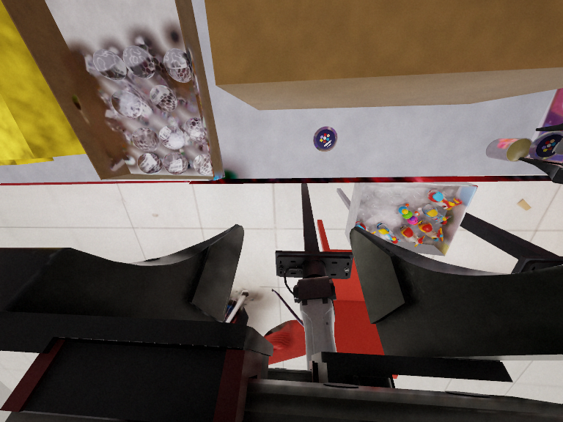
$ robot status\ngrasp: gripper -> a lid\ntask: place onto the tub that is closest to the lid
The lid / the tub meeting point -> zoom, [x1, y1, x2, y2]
[463, 100, 563, 200]
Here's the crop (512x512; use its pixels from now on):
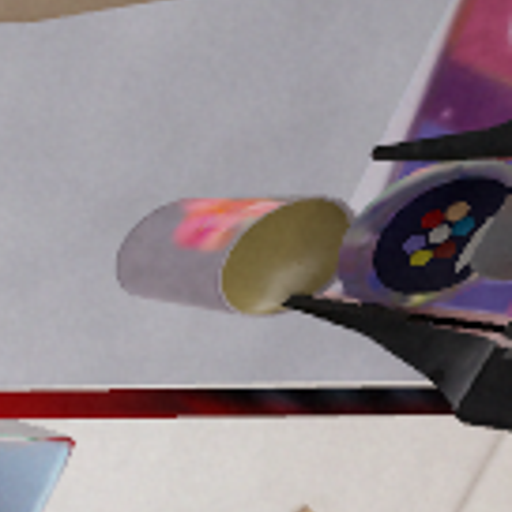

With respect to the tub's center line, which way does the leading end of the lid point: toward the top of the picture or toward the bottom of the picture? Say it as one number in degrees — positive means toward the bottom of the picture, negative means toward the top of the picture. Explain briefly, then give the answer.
Leading end at [425, 236]
10 mm back along its center line: [461, 237]
If it were straight, that would be at [462, 238]
The difference has a component of 0.0 px toward the bottom of the picture
At about 3.74 px/mm, that's 0.0 / 3.74 = 0.0 mm
Its back end leans asin(0.0 / 10) = 0° that way
So: 0

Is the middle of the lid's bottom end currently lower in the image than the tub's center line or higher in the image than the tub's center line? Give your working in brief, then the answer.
Leading end at [425, 236], tub at [288, 258]
Gap along the axis ≈ 28.1 mm
Pushed straight on, it lands at [329, 231]
Its miss has a component of 33.0 px toward the top of the picture
Scale that way ≈ 3.24 px/mm
Offset = 33.0 / 3.24 = 10.2 mm
So: higher

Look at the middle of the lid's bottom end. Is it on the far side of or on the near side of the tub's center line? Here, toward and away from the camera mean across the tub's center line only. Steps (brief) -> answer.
Leading end at [425, 236], tub at [288, 258]
Gap along the axis ≈ 28.1 mm
Pushed straight on, it lands at [329, 231]
Its miss has a component of 25.6 px to the far side
Scale that way ≈ 2.9 px/mm
Offset = 25.6 / 2.9 = 8.8 mm
So: far side
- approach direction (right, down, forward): [0.08, -0.39, 0.92]
